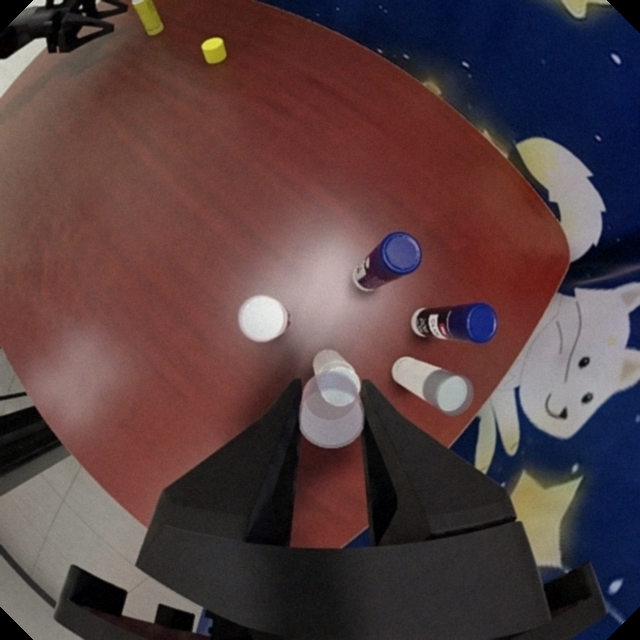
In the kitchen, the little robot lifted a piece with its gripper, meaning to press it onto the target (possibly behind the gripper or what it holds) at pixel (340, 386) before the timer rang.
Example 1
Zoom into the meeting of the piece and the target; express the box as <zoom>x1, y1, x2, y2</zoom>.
<zoom>260, 320, 380, 440</zoom>
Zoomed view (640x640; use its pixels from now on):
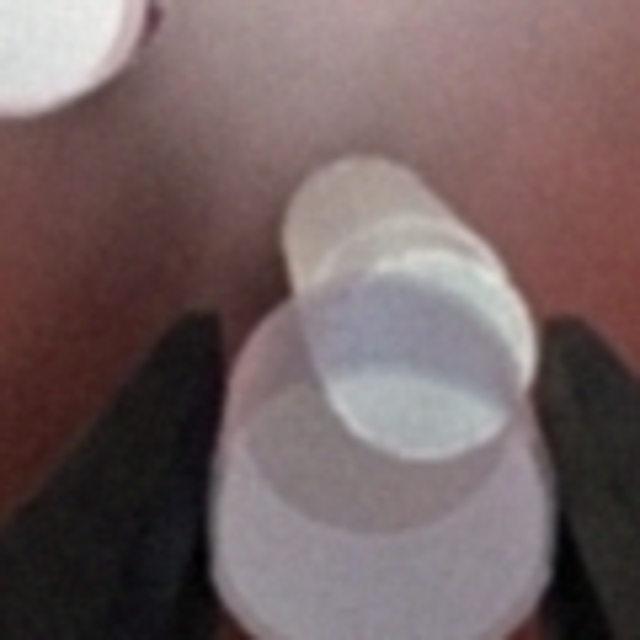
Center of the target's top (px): (429,356)
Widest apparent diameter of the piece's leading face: 296 px
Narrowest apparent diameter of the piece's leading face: 273 px
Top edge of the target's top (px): (430,250)
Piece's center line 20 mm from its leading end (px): (381,507)
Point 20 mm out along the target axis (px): (455,405)

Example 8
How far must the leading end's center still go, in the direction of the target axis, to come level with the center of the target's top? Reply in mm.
Unclear from nearly end-on: probably 27 to 44 mm. A look from the side would settle it.
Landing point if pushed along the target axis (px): (351,338)
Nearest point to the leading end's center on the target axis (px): (472,434)
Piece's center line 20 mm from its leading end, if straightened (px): (401,482)

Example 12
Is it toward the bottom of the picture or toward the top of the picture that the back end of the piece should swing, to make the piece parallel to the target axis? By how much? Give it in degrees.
Up, 6°

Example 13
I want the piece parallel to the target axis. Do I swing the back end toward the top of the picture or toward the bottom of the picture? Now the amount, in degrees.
Up, 6°

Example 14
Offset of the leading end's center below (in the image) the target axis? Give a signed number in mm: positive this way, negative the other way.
-2.1

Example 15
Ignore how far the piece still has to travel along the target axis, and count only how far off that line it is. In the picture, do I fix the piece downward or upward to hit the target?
Fix it downward in the picture.

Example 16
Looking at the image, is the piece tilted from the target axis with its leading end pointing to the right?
Yes

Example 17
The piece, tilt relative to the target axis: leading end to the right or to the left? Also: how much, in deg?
Right, 4°
